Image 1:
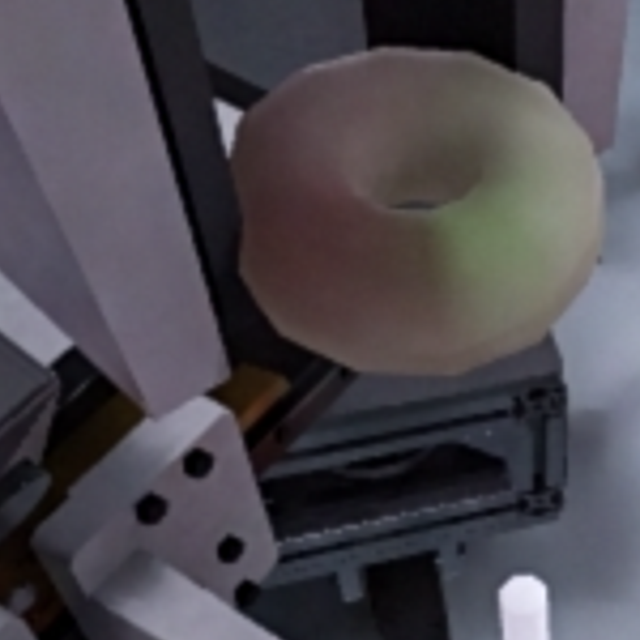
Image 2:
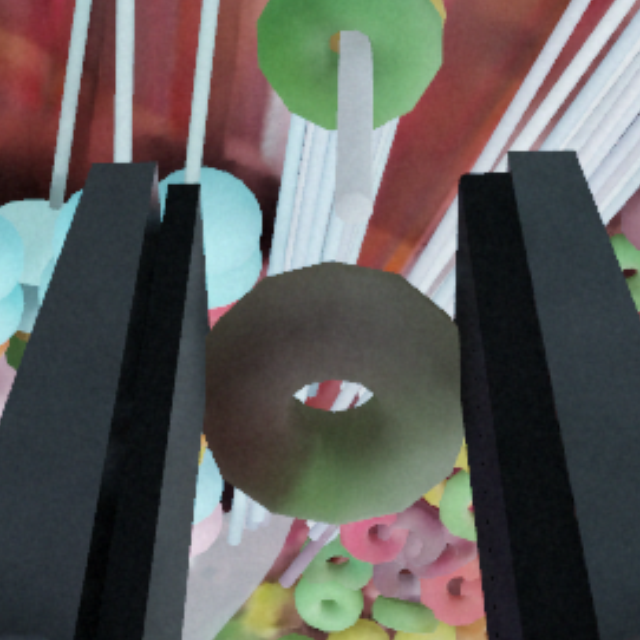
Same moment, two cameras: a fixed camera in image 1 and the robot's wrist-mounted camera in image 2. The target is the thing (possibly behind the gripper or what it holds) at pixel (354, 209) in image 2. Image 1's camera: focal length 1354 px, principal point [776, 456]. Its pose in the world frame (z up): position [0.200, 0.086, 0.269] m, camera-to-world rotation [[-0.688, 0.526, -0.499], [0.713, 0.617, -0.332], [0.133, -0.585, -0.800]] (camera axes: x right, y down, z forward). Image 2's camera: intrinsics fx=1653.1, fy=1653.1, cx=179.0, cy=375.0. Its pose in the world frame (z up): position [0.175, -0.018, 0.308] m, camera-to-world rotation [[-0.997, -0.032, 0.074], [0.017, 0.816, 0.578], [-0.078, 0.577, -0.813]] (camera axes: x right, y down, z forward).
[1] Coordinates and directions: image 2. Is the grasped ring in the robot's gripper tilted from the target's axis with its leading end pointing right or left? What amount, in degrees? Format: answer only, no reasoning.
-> Left, 0.5 deg
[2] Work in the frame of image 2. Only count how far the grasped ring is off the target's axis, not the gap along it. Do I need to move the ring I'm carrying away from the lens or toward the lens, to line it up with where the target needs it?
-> I need to move it away from the lens.
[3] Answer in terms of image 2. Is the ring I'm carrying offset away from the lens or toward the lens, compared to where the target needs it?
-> It's offset toward the lens.
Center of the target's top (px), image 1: [524, 592]
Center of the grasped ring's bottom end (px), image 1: [422, 261]
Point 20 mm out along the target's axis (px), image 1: [518, 412]
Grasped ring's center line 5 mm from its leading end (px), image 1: [416, 188]
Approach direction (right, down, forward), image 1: [-0.13, 0.58, 0.80]
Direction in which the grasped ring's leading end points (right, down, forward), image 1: [-0.14, 0.59, 0.80]
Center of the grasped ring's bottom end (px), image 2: [333, 361]
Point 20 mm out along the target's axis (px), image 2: [356, 347]
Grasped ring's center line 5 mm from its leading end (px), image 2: [334, 406]
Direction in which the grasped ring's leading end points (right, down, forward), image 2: [0.07, -0.58, 0.81]
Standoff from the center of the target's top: 29.1 mm
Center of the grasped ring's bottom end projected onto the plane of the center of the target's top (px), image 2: [334, 155]
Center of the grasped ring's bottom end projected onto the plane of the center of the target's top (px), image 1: [455, 560]
